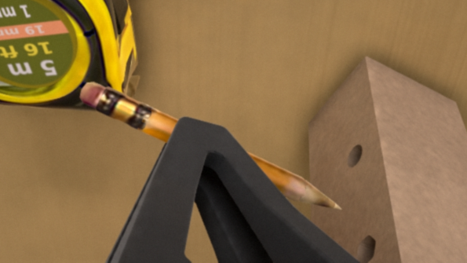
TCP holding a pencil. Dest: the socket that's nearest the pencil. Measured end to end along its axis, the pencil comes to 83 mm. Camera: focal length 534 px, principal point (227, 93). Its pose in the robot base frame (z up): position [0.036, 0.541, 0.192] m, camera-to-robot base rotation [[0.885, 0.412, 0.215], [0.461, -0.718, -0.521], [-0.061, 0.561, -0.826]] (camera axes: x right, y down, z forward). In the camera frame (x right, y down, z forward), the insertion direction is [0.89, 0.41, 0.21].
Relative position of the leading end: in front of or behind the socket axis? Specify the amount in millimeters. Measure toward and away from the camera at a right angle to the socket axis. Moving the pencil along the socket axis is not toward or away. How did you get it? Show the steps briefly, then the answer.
Leading end at (342, 209), socket at (365, 250)
Gap along the axis ≈ 9.8 mm
Pushed straight in, it lands at (369, 221)
Its miss has a component of 6.7 px away from the viewer
Scale that way ≈ 1.85 px/mm
Offset = 6.7 / 1.85 = 3.6 mm
Final answer: behind, 3.6 mm
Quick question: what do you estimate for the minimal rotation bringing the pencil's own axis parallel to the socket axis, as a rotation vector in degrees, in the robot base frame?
[0, 2, 0]
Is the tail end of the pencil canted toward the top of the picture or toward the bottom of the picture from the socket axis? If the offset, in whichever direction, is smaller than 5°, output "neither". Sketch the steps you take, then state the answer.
Leading end at (342, 209)
50 mm back along its center line: (192, 139)
If it were straight, that would be at (191, 143)
The difference has a component of 5.1 px toward the top of the picture
At about 3.59 px/mm, that's 5.1 / 3.59 = 1.4 mm
Its tail end leans asin(1.4 / 50) = 2° that way, so its leading end points toward the bottom of the picture
Final answer: neither
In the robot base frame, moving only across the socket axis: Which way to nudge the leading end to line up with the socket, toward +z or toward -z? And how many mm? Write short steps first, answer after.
Move toward the bottom of the picture ≈ 8.3 mm, along [0.00, -0.76, 0.65]
Move away from the viewer ≈ -3.6 mm, along [0.00, -0.65, -0.76]
z: 8.3 × 0.65 + -3.6 × -0.76 = 8.1 mm
Final answer: +z, 8.1 mm
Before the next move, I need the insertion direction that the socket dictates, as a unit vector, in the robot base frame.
[1.00, 0.00, 0.00]
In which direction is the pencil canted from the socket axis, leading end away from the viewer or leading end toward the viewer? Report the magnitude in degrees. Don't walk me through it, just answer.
toward, 2°
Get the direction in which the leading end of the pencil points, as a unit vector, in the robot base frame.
[1.00, 0.00, 0.04]
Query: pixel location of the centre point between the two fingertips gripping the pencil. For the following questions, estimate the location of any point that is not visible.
(194, 135)
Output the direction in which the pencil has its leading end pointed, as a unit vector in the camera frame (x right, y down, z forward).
[0.88, 0.44, 0.18]
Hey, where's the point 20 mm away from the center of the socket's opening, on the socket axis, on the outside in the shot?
(307, 226)
